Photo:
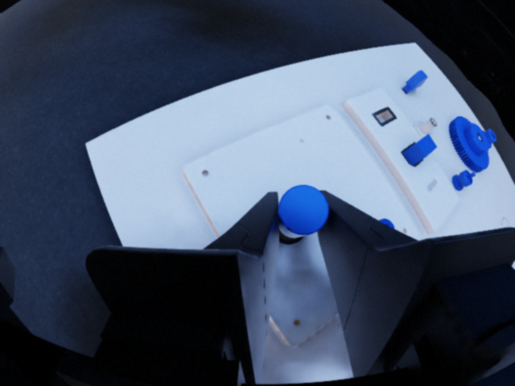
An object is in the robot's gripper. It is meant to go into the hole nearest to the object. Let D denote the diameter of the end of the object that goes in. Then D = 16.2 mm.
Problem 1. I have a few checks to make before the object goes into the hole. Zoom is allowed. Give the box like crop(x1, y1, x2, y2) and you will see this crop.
crop(260, 160, 400, 300)
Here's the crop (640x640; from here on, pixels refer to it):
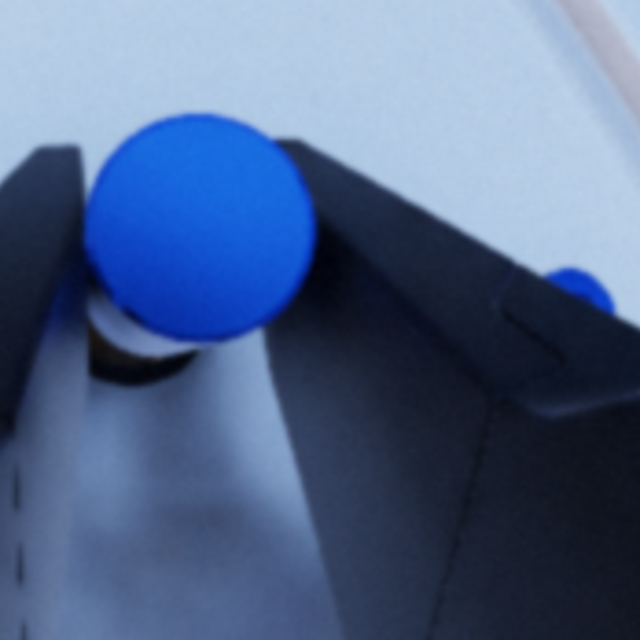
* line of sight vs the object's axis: 6 deg
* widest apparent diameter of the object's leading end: 146 px
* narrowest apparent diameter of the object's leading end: 144 px
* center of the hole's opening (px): [126, 292]
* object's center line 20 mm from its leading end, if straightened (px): [221, 234]
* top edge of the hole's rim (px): [123, 219]

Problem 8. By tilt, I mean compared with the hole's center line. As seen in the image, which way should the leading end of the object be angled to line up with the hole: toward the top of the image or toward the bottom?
bottom

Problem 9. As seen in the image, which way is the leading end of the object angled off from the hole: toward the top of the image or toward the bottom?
top
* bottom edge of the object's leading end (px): [156, 356]
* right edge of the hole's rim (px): [197, 294]
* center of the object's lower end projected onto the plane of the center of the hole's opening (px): [141, 293]

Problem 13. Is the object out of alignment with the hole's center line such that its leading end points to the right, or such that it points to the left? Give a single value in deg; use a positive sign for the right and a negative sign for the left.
15

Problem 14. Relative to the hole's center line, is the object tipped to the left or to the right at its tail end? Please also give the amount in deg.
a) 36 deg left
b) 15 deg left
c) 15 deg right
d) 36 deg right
b
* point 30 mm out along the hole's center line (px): [224, 217]
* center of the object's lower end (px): [154, 283]
